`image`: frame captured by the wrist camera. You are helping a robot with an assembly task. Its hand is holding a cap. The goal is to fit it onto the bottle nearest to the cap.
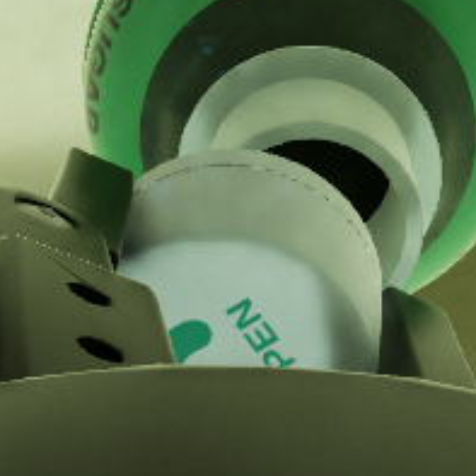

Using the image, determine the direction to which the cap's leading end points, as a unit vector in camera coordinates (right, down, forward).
[0.10, -0.32, 0.94]
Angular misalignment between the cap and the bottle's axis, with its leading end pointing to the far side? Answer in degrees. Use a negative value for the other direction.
-5
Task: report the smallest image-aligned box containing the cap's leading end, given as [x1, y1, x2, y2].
[89, 147, 381, 413]
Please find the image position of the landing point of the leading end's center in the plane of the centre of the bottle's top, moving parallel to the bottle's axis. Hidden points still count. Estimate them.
[237, 240]
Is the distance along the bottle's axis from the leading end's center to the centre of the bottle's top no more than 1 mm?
No
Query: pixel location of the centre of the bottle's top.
[310, 230]
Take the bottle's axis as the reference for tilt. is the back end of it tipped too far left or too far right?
left
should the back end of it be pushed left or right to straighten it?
right
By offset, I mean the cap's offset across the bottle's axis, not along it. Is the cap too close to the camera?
No.
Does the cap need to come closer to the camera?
Yes.
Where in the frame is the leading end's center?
[234, 284]
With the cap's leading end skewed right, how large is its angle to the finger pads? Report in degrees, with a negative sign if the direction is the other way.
0
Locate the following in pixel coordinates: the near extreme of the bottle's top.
[314, 120]
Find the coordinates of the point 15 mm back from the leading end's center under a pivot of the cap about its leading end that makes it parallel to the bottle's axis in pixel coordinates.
[229, 340]
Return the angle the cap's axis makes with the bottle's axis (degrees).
5°
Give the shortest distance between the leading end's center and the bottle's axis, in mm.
8.3 mm
